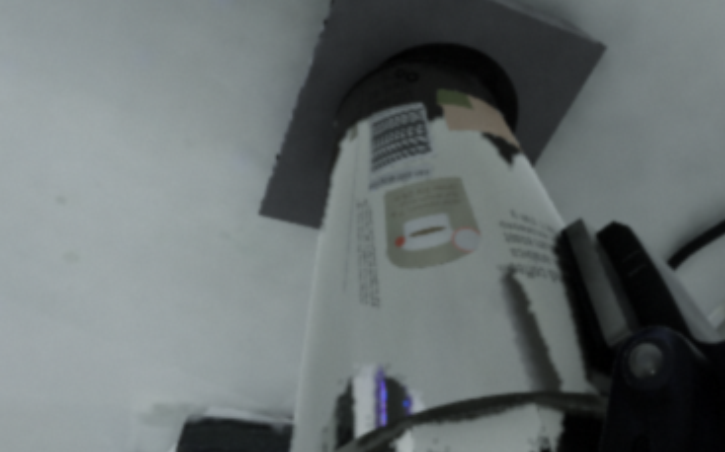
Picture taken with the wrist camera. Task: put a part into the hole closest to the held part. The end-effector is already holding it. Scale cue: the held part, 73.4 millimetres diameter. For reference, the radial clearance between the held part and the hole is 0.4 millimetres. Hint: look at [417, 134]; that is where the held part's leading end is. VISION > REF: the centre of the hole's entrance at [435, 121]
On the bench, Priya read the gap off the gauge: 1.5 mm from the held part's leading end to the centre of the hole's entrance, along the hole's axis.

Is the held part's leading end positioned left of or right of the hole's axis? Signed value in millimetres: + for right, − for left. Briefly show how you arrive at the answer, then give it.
Leading end at [417, 134], hole at [435, 121]
Gap along the axis ≈ 1.5 mm
Pushed straight in, it lands at [416, 132]
Its miss has a component of 21.2 px left
Scale that way ≈ 2.26 px/mm
Offset = 21.2 / 2.26 = 9.4 mm
Final answer: -9.4
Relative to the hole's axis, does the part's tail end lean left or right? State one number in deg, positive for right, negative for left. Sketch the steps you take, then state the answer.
Leading end at [417, 134]
50 mm back along its center line: [433, 216]
If it were straight, that would be at [434, 215]
The difference has a component of 2.0 px left
At about 3.0 px/mm, that's 2.0 / 3.0 = 0.7 mm
Its tail end leans asin(0.7 / 50) = 1° that way, so its leading end points right
Final answer: -1
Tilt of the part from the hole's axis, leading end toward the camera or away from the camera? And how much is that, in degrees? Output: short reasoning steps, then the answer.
If it were straight, the part would be seen about 33° from end-on
It's seen about 33° from end-on
Its tail end leans 33 - 33 = 0°
Final answer: 0°
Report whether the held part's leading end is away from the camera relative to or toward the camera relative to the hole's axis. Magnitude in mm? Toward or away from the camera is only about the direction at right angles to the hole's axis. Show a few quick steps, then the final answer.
Leading end at [417, 134], hole at [435, 121]
Gap along the axis ≈ 1.5 mm
Pushed straight in, it lands at [416, 132]
Its miss has a component of 5.4 px away from the camera
Scale that way ≈ 1.93 px/mm
Offset = 5.4 / 1.93 = 2.8 mm
Final answer: Away, 2.8 mm
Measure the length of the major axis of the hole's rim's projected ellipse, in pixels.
169 px
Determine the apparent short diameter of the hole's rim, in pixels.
144 px
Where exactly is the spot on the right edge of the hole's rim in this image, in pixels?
[517, 100]
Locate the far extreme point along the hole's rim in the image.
[451, 186]
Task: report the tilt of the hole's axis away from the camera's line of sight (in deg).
32°
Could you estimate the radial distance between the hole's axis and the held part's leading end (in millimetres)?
9.8 mm
